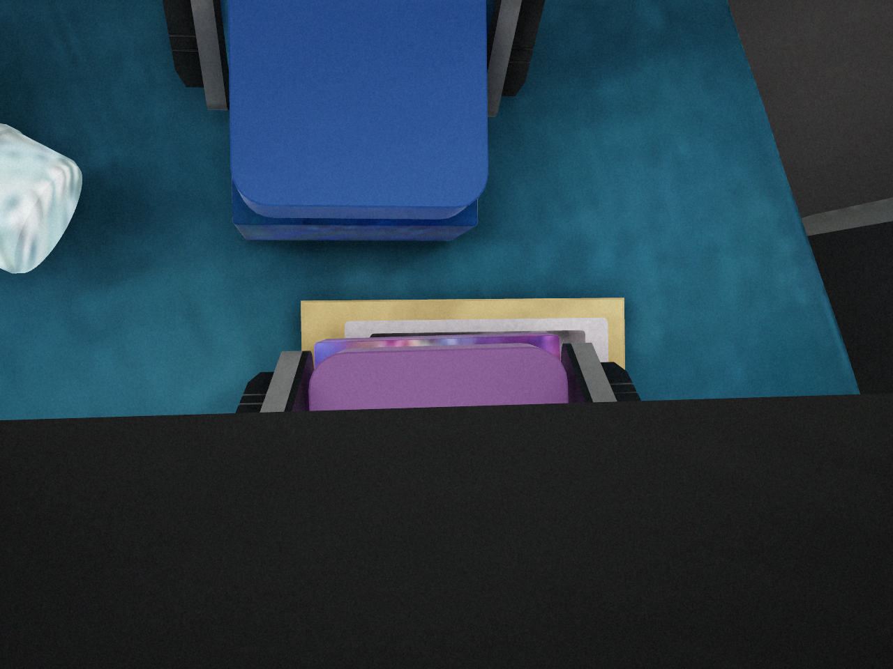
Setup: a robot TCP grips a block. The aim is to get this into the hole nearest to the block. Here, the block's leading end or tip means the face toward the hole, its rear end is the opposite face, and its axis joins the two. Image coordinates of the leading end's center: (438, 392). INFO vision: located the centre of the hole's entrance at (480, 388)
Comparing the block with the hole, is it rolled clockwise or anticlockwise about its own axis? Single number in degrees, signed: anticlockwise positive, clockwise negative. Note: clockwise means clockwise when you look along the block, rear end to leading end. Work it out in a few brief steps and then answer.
Across its leading end, its midline runs from (324, 395) to (551, 389)
Matched to the hole, that would run from (324, 394) to (551, 390)
So it's rolled about 1° anticlockwise
So: +1
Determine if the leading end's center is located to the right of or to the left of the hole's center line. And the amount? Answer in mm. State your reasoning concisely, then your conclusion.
Leading end at (438, 392), hole at (480, 388)
Gap along the axis ≈ 7.6 mm
Pushed straight in, it lands at (434, 390)
Its miss has a component of 46.7 px to the left
Scale that way ≈ 3.46 px/mm
Offset = 46.7 / 3.46 = 13.5 mm
So: 13.5 mm left
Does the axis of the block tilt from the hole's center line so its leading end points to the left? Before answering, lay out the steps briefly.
Leading end at (438, 392)
30 mm back along its center line: (438, 405)
If it were straight, that would be at (458, 403)
The difference has a component of 19.5 px to the left
At about 4.16 px/mm, that's 19.5 / 4.16 = 4.7 mm
Its rear end leans asin(4.7 / 30) = 9° that way, so its leading end points to the right
So: No
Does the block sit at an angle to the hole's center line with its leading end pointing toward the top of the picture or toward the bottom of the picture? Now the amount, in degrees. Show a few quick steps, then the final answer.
Leading end at (438, 392)
30 mm back along its center line: (438, 405)
If it were straight, that would be at (458, 403)
The difference has a component of 1.9 px toward the bottom of the picture
At about 4.22 px/mm, that's 1.9 / 4.22 = 0.5 mm
Its rear end leans asin(0.5 / 30) = 1° that way, so its leading end points toward the top of the picture
So: 1 degree up
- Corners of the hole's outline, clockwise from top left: (369, 333), (585, 330), (586, 440), (371, 449)
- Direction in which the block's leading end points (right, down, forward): [-0.01, -0.03, 1.00]
